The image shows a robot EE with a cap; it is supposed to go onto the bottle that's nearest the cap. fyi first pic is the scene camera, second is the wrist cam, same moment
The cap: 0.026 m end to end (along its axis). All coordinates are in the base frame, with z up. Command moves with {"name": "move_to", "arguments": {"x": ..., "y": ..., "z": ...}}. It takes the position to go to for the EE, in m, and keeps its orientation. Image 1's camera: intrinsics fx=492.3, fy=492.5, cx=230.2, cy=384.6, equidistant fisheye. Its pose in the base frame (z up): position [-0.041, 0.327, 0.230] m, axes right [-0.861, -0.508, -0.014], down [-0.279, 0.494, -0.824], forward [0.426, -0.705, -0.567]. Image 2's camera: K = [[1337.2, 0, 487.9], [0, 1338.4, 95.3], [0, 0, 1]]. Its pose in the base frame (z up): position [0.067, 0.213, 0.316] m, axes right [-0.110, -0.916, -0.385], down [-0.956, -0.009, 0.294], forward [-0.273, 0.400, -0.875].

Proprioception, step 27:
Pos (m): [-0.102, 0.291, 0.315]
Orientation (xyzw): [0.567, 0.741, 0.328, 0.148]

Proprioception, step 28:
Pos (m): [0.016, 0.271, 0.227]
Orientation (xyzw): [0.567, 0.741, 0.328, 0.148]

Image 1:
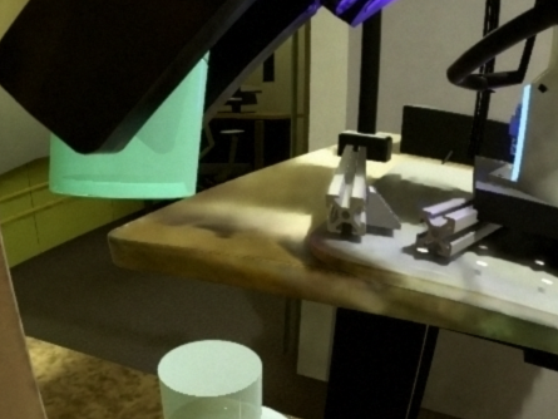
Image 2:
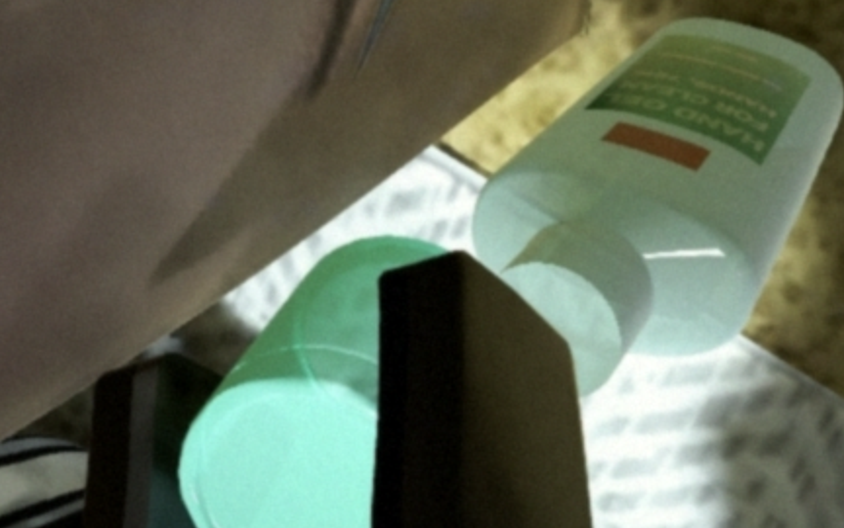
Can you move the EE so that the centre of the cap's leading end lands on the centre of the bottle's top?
{"name": "move_to", "arguments": {"x": 0.003, "y": 0.268, "z": 0.198}}

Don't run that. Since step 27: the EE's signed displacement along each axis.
[0.118, -0.020, -0.088]
